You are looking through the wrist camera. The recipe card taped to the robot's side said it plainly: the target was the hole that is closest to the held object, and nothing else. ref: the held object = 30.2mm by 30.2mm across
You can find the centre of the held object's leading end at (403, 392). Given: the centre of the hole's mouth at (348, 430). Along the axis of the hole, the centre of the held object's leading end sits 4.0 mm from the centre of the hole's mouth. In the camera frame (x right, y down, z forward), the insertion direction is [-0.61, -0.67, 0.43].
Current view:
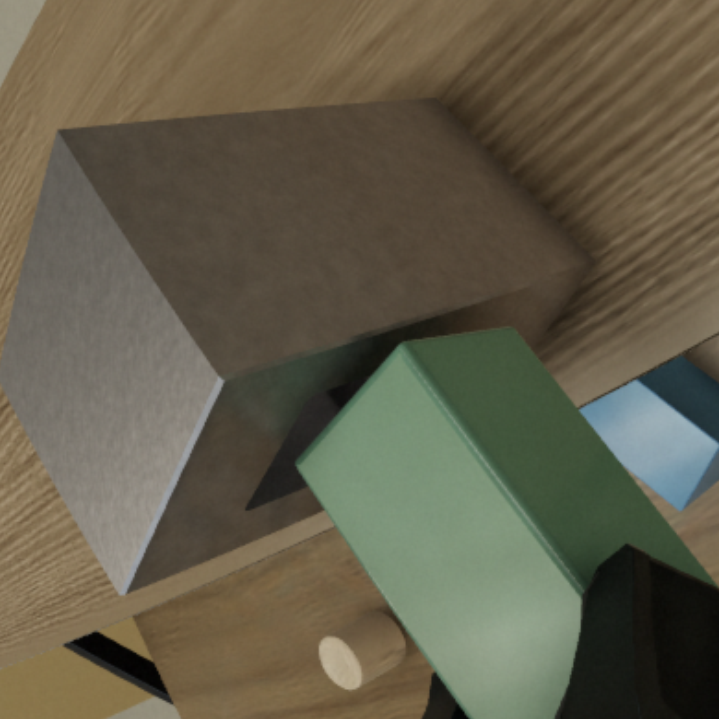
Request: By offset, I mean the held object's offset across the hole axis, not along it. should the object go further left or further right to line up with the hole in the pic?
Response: further left

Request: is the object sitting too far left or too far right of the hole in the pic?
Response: too far right

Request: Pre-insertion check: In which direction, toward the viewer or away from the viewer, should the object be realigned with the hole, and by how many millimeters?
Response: Away from the viewer, 10.0 mm

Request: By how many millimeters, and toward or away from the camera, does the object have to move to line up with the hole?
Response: 10.0 mm away from the camera.

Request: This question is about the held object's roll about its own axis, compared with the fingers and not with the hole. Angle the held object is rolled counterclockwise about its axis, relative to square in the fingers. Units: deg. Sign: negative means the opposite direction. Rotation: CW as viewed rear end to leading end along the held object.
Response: -10

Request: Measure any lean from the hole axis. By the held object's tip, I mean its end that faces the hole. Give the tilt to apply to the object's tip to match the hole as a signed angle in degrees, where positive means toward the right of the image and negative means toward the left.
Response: -3°

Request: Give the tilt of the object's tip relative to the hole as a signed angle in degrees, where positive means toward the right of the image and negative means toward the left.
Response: +3°

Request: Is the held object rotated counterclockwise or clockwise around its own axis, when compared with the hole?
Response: Clockwise

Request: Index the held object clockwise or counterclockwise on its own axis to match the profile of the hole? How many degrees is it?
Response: 11 deg counterclockwise

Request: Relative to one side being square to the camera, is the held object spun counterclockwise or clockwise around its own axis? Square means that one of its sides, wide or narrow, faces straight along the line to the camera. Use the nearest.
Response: Counterclockwise
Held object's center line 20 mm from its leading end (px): (476, 493)
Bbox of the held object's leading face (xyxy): [288, 322, 512, 463]
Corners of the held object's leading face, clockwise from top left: (398, 338), (512, 322), (407, 433), (288, 463)
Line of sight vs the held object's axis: 72 deg
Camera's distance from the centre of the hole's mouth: 16.6 cm
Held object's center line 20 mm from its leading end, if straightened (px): (482, 488)
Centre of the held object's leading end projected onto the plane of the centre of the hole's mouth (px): (388, 373)
